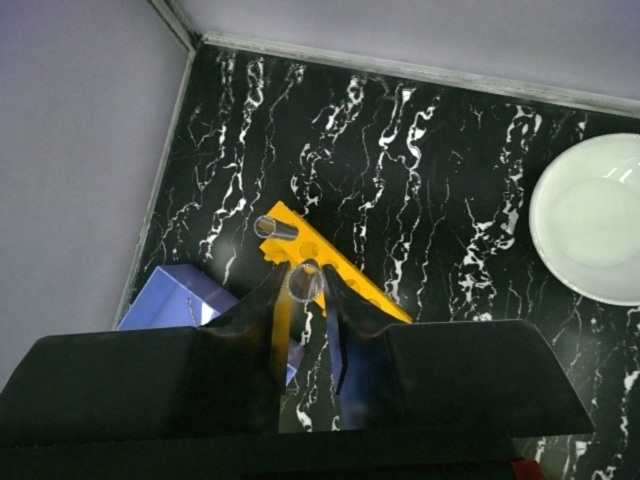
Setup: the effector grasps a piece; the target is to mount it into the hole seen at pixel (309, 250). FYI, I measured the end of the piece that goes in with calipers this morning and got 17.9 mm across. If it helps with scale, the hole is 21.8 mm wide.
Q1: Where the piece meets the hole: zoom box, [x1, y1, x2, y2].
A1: [260, 220, 360, 320]
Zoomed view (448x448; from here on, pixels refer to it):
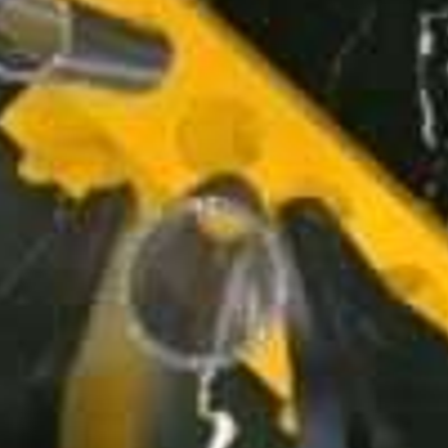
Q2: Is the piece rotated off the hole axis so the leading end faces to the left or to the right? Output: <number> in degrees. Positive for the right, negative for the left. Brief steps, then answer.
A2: Leading end at (226, 206)
50 mm back along its center line: (223, 217)
If it were straight, that would be at (193, 218)
The difference has a component of 29.3 px to the right
At about 4.62 px/mm, that's 29.3 / 4.62 = 6.3 mm
Its tail end leans asin(6.3 / 50) = 7° that way, so its leading end points to the left
=> -7
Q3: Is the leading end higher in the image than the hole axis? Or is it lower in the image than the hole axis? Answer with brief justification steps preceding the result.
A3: Leading end at (226, 206), hole at (220, 136)
Gap along the axis ≈ 2.0 mm
Pushed straight in, it lands at (227, 206)
Its miss has a component of 69.6 px toward the bottom of the picture
Scale that way ≈ 3.88 px/mm
Offset = 69.6 / 3.88 = 17.9 mm
=> Lower
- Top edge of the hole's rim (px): (220, 93)
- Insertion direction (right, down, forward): [0.11, 0.05, 0.99]
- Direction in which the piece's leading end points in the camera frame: [-0.02, 0.05, 1.00]
